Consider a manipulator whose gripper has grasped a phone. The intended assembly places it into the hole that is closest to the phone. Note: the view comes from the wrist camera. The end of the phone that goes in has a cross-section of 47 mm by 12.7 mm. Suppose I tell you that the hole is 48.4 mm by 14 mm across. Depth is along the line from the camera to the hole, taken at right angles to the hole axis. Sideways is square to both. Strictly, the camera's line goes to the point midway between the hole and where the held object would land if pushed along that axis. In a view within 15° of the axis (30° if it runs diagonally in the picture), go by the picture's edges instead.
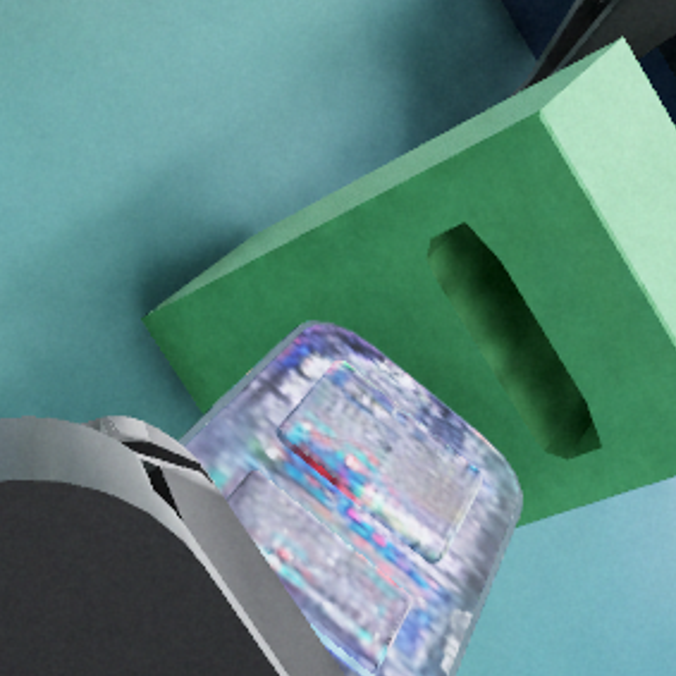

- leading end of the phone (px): [414, 406]
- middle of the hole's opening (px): [513, 344]
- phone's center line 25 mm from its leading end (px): [367, 476]
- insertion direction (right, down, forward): [0.40, -0.38, 0.83]
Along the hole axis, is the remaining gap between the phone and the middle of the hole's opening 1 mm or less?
no
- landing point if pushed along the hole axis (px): [473, 339]
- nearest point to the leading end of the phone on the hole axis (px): [457, 413]
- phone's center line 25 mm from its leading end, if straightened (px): [342, 487]
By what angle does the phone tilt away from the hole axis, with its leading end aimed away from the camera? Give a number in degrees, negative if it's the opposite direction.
11
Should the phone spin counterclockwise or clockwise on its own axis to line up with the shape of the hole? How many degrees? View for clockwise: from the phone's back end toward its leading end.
clockwise, 21 degrees
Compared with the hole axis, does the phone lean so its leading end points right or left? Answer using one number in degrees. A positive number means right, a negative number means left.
-4
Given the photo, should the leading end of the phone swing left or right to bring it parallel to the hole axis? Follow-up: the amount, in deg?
right, 4 degrees
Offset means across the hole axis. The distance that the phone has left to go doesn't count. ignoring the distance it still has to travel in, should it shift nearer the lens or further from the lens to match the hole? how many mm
nearer the lens, 4.9 mm
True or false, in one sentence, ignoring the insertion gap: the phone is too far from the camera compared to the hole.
True, it is too far from the camera.
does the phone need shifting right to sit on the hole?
yes
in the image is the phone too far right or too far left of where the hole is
too far left
